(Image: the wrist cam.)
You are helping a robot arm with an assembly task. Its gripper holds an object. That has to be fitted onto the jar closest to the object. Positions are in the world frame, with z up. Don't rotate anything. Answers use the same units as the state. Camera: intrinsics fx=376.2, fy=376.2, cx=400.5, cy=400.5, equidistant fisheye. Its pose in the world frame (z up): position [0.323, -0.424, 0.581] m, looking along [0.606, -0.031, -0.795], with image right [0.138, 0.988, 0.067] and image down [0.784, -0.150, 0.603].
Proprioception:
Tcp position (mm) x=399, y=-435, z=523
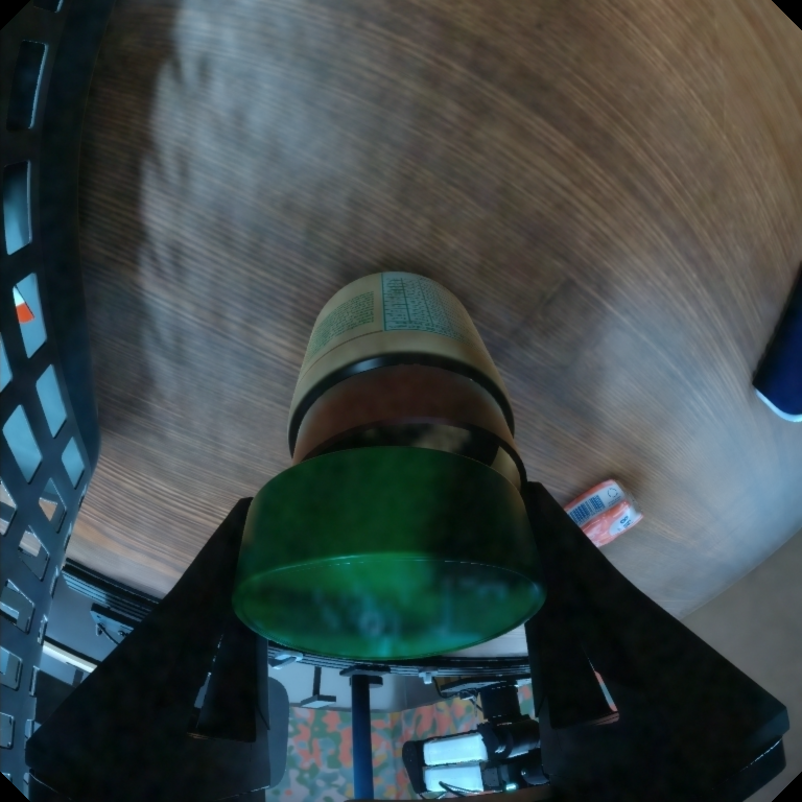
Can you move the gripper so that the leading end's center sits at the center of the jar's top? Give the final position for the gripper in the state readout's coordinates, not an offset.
x=397, y=-429, z=516
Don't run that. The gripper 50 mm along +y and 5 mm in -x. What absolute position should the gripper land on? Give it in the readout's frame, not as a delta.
x=394, y=-385, z=523
